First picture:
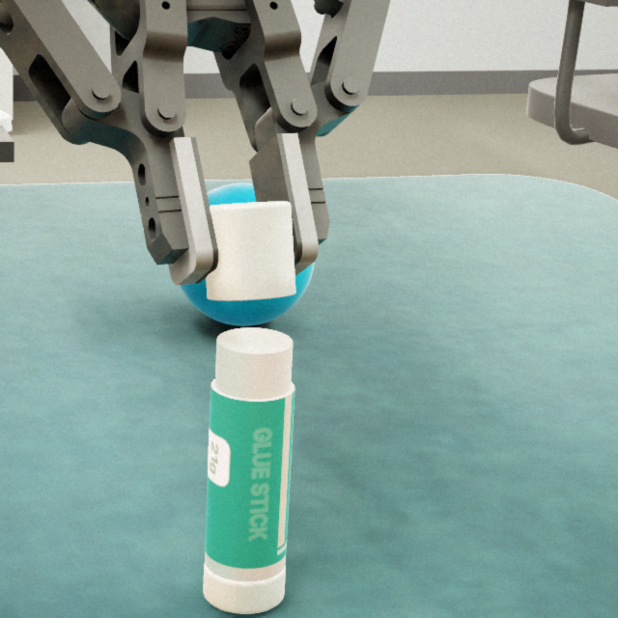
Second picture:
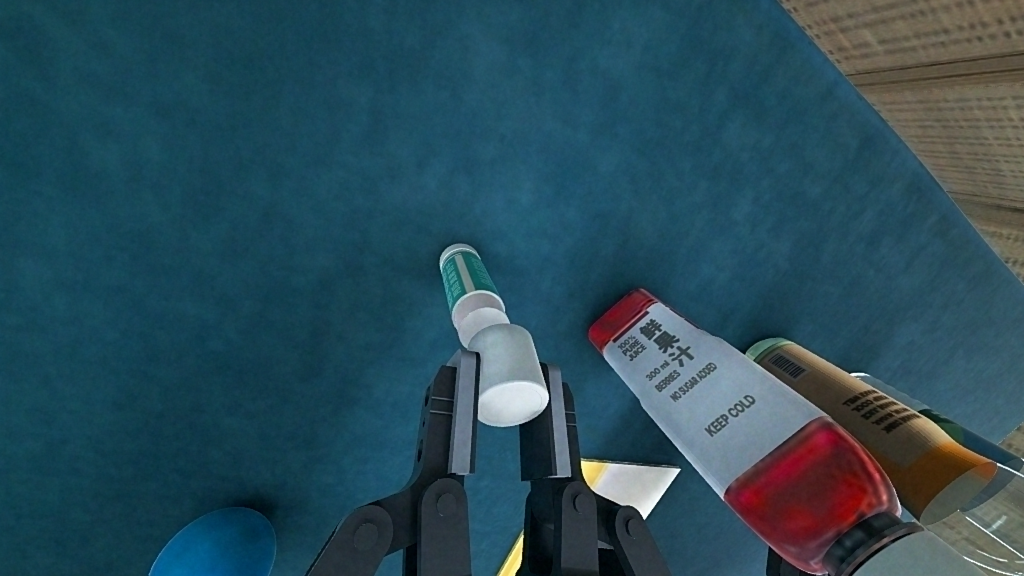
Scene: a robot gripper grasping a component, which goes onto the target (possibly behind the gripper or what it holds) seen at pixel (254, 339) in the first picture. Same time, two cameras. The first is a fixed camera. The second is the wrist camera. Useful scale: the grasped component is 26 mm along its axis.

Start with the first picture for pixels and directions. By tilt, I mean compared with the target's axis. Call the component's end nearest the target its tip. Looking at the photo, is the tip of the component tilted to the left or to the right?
To the right.

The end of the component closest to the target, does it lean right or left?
It leans right.

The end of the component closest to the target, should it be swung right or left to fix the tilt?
It should be swung left.

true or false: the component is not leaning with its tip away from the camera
true

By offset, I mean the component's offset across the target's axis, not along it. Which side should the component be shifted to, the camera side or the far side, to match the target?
The far side, 3 mm.

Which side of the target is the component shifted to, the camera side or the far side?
The camera side, 3 mm.

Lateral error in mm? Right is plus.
-2 mm

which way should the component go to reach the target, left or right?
right
